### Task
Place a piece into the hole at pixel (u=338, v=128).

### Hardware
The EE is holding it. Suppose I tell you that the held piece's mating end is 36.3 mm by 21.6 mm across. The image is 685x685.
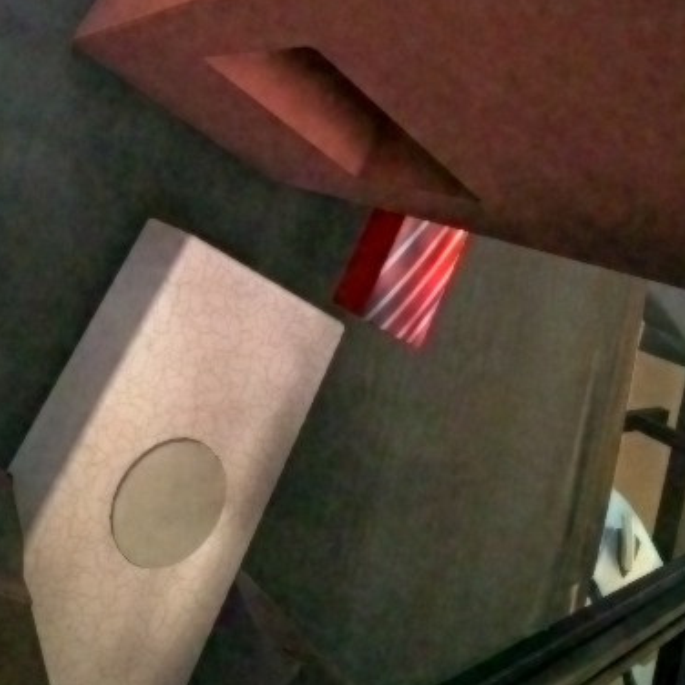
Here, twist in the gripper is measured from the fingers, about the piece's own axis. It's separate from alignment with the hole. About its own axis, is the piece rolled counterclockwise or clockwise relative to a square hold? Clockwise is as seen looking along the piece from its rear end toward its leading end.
Counterclockwise
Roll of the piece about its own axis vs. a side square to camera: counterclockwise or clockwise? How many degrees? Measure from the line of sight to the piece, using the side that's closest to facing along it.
Clockwise, 32°
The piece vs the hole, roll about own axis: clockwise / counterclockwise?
Counterclockwise
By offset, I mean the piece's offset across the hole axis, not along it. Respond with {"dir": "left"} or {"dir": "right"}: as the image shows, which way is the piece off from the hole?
{"dir": "left"}
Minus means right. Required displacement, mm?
-4 mm
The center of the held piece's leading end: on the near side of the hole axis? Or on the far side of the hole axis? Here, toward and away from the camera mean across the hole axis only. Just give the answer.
Far side
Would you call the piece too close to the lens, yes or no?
No
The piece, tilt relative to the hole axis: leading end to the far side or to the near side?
Far side
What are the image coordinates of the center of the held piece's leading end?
[244, 268]
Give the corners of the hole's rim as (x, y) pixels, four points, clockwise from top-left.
[201, 57], [312, 45], [484, 203], [354, 176]
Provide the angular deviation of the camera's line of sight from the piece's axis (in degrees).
88°
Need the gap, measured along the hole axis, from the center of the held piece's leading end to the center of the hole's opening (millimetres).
25 mm
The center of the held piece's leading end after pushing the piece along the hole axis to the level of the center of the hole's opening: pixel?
[302, 152]
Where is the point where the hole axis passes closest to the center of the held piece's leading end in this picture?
[263, 280]
